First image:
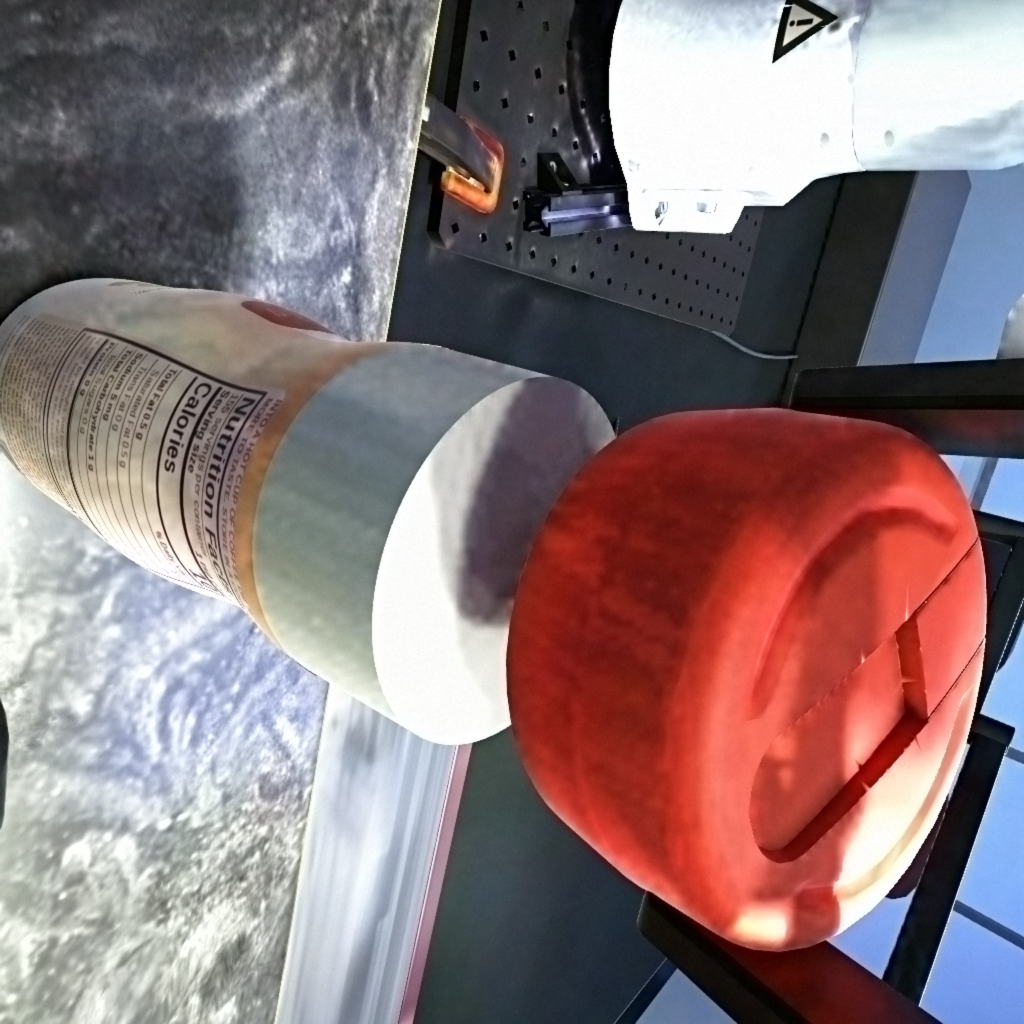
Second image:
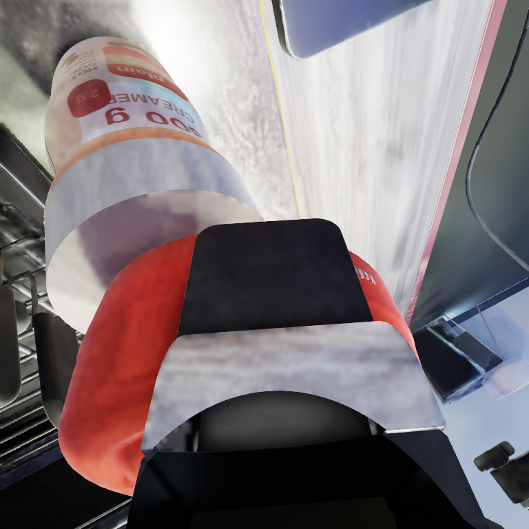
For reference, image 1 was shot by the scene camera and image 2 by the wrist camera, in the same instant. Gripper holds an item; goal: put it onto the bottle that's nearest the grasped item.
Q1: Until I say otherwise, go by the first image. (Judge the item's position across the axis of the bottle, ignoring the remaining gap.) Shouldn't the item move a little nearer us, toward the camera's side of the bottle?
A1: Yes

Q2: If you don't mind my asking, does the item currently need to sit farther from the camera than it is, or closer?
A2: closer

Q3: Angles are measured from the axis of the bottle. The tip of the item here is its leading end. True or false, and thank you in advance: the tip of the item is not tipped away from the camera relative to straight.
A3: False

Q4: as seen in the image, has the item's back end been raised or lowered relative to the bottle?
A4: it's been raised.

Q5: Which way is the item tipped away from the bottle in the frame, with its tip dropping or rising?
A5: dropping

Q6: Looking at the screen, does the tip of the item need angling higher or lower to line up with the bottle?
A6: Higher
